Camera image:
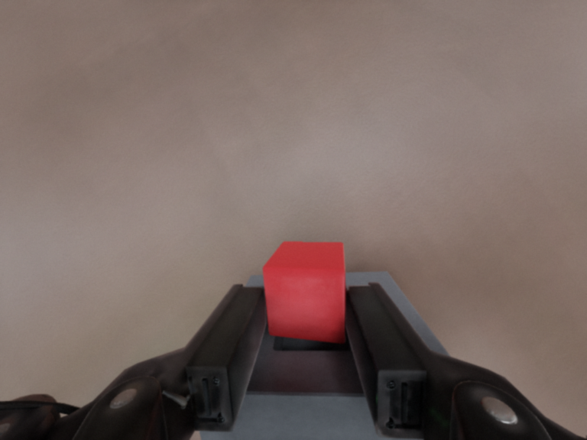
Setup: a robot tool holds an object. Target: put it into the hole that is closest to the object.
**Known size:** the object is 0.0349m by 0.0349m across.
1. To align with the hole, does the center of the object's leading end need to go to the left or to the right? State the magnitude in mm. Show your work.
Leading end at (310, 315), hole at (314, 319)
Gap along the axis ≈ 0.8 mm
Pushed straight in, it lands at (310, 316)
Its miss has a component of 3.7 px to the left
Scale that way ≈ 1.93 px/mm
Offset = 3.7 / 1.93 = 1.9 mm
Final answer: right, 1.9 mm
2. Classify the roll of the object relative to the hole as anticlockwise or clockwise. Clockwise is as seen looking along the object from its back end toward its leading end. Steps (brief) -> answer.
Across its leading end, its midline runs from (278, 312) to (344, 318)
Matched to the hole, that would run from (277, 315) to (344, 314)
So it's rolled about 8° clockwise
Final answer: clockwise
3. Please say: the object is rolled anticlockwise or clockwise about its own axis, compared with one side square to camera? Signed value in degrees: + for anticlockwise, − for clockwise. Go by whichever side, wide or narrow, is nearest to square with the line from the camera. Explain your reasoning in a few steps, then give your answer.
Across its leading end, its midline runs from (278, 312) to (344, 318)
Square to the camera, that would run from (277, 315) to (344, 314)
So it's rolled about 9° clockwise
Final answer: -9
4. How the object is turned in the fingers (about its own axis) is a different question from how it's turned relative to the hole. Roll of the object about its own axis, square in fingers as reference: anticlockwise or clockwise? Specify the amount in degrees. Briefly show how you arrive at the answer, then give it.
Across its leading end, its midline runs from (278, 312) to (344, 318)
Square in the fingers, that would run from (277, 315) to (344, 314)
So it's rolled about 8° clockwise
Final answer: clockwise, 8 deg
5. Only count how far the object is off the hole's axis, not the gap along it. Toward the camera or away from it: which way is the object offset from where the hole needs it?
Away
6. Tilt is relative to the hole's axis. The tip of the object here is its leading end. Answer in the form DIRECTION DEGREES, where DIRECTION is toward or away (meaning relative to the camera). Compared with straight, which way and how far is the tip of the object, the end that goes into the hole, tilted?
toward 2
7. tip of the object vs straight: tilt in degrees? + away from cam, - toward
-2°
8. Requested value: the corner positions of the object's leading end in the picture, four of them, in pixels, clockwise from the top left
(286, 294), (343, 298), (345, 345), (268, 336)
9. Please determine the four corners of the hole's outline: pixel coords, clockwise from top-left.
(282, 297), (345, 296), (360, 350), (272, 350)
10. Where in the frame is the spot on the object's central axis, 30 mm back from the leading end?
(308, 261)
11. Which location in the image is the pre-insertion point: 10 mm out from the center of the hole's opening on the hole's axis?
(313, 302)
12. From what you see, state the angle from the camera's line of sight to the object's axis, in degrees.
53 deg
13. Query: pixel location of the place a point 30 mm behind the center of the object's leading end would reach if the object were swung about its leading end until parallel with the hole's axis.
(307, 262)
